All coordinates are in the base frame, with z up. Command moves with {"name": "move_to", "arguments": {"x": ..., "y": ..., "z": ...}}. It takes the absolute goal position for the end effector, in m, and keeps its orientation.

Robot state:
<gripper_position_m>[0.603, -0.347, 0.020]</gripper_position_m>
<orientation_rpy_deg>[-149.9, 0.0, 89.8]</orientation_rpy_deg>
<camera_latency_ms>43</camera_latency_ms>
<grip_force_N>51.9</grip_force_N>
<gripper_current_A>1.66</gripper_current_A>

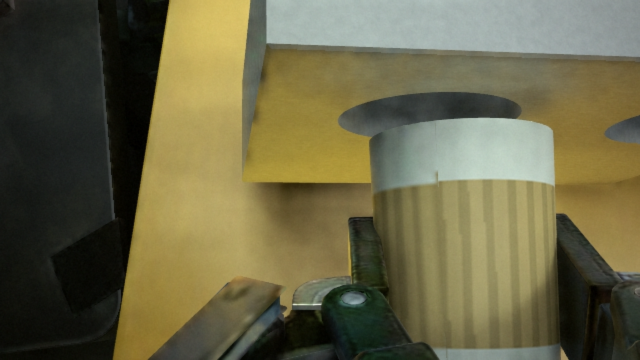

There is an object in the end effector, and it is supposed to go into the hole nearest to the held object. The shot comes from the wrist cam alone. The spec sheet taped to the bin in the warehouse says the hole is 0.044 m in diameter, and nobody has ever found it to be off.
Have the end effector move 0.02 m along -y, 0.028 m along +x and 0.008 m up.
{"name": "move_to", "arguments": {"x": 0.631, "y": -0.367, "z": 0.028}}
